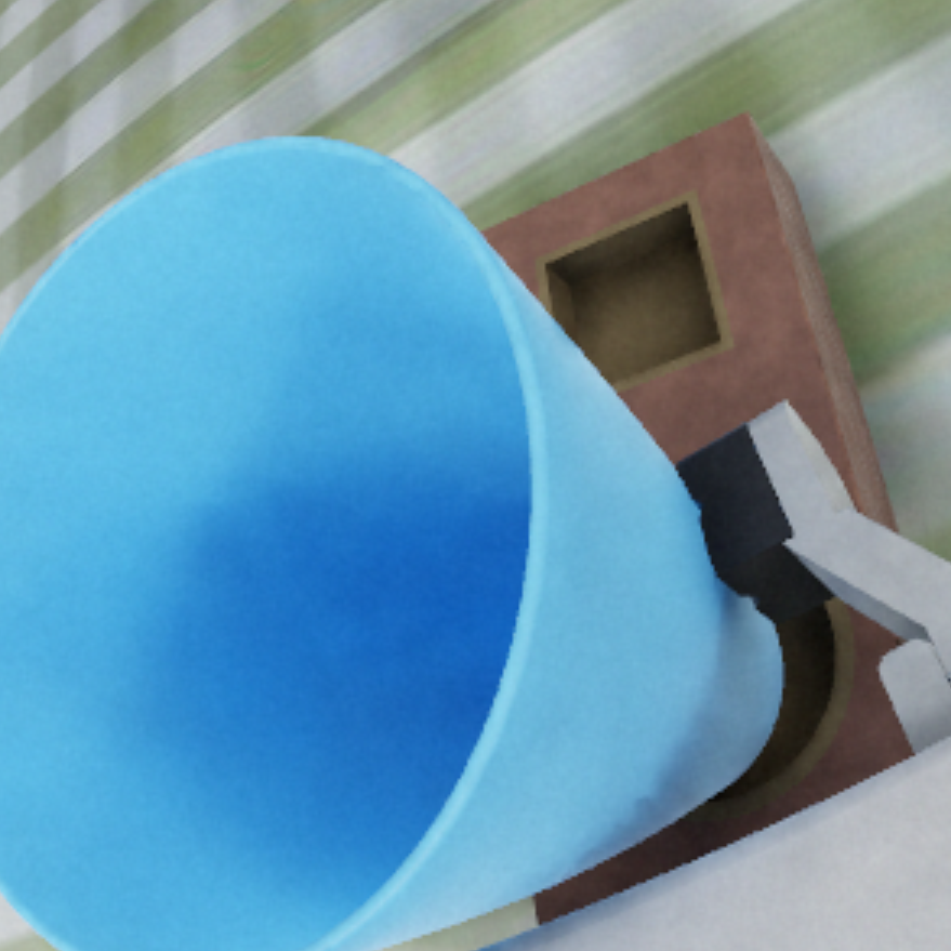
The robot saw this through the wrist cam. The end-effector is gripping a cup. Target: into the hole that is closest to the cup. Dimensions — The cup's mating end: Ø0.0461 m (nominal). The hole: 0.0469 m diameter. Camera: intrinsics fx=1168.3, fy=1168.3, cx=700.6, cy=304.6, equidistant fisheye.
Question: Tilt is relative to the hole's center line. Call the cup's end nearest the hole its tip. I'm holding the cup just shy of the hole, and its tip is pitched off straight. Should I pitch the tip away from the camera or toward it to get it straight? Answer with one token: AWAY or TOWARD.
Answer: TOWARD
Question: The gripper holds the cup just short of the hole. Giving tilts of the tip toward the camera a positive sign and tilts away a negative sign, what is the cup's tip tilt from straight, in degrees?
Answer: -4°
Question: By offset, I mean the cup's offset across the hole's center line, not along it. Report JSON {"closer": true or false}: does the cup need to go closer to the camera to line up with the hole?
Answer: {"closer": true}
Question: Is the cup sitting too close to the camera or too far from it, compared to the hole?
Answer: Too far
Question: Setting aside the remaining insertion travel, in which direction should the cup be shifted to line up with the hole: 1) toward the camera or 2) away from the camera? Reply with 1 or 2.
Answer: 1
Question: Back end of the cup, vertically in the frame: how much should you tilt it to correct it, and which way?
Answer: 3°, up
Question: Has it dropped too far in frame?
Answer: Yes
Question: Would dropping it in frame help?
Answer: No
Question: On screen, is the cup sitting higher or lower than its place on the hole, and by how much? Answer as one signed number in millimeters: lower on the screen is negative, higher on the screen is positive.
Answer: -4.8 mm
